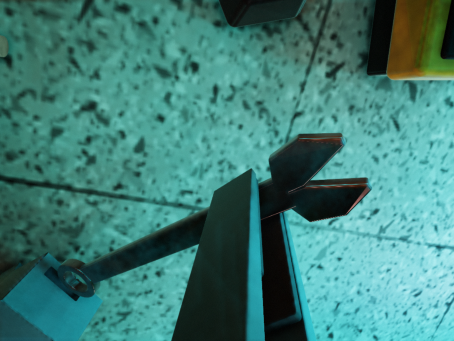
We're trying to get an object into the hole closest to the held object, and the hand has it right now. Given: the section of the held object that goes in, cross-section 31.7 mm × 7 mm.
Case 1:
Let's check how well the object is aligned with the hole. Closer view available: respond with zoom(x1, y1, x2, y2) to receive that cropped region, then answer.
zoom(10, 151, 200, 341)
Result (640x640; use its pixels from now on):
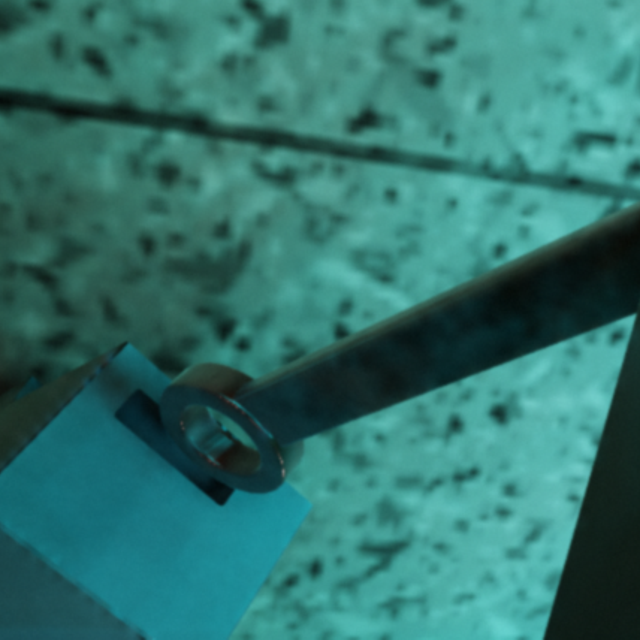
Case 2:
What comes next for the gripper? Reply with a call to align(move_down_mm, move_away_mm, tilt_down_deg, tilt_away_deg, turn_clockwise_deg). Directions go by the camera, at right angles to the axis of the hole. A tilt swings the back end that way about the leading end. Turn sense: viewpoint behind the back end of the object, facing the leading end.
align(-0.5, 0.2, 0, 5, -5)
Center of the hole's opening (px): (180, 448)
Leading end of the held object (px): (196, 443)
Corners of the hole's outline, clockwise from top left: (138, 387), (243, 478), (221, 507), (112, 415)
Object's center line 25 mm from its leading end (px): (253, 419)
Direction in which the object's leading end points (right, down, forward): [-0.76, 0.40, 0.51]
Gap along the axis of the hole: 7 mm
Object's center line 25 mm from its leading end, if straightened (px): (263, 415)
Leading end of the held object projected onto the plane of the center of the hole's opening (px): (180, 450)
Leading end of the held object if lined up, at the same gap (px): (197, 441)
